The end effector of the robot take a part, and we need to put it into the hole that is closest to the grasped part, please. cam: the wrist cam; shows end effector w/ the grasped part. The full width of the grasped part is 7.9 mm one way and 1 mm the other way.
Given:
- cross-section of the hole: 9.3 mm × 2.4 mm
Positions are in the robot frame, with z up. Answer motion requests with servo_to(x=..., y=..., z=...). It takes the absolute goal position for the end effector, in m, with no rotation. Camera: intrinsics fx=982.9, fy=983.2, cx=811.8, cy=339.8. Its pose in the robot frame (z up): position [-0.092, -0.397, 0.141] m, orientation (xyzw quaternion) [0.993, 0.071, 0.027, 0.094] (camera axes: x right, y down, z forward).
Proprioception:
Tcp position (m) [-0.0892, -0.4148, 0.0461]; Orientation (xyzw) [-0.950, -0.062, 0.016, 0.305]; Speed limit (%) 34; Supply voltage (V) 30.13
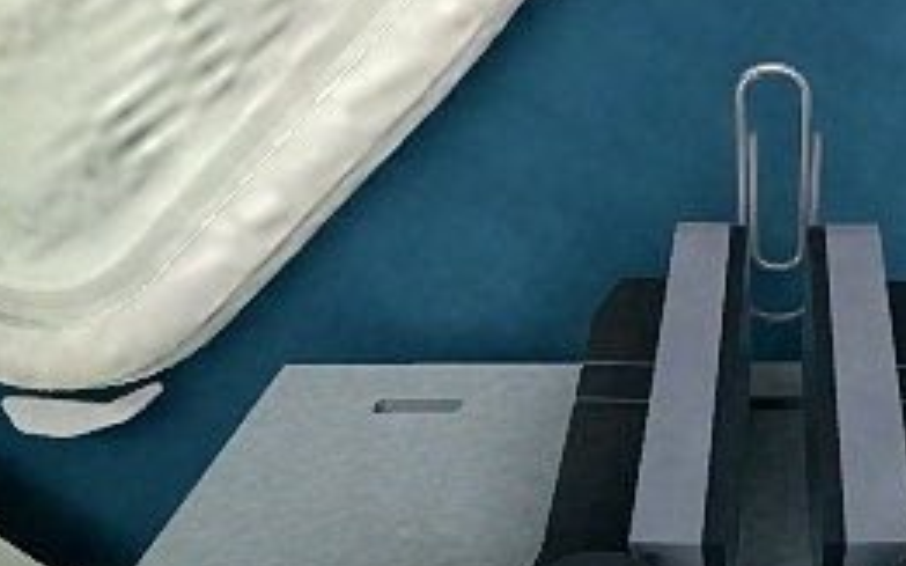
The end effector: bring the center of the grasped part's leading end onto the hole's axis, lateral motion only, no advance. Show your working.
Now at [-0.0892, -0.4148, 0.0461]
Move by [-0.0016, -0.0008, 0.0015]
x: -0.0892 - 0.0016 = -0.0908
y: -0.4148 - 0.0008 = -0.4156
z: 0.0461 + 0.0015 = 0.0476
=> servo_to(x=-0.0908, y=-0.4156, z=0.0476)
